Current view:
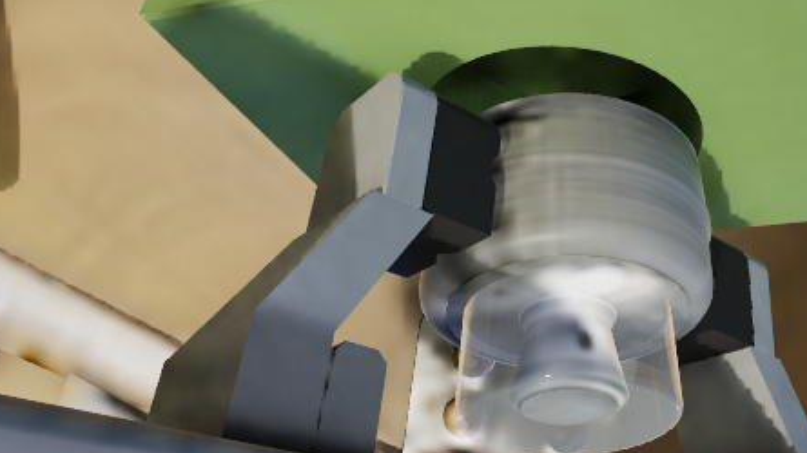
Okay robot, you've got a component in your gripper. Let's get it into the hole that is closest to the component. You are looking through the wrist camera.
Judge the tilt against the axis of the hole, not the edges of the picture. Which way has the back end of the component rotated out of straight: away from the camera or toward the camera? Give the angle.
Toward the camera, 4.2°
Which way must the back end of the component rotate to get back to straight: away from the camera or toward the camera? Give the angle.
Away from the camera, 4.2°
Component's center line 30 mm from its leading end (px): (570, 365)
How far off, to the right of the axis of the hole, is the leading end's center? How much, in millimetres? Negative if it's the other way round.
1
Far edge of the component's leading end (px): (561, 246)
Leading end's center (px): (565, 177)
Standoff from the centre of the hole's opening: 5 mm
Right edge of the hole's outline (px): (701, 147)
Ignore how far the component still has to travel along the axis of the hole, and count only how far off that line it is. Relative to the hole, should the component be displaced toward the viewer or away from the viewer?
Toward the viewer
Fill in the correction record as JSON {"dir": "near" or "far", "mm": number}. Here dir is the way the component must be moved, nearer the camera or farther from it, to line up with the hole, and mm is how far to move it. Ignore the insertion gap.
{"dir": "near", "mm": 3}
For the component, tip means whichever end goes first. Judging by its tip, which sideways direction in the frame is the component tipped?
Left
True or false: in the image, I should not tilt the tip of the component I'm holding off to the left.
True
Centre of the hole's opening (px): (561, 138)
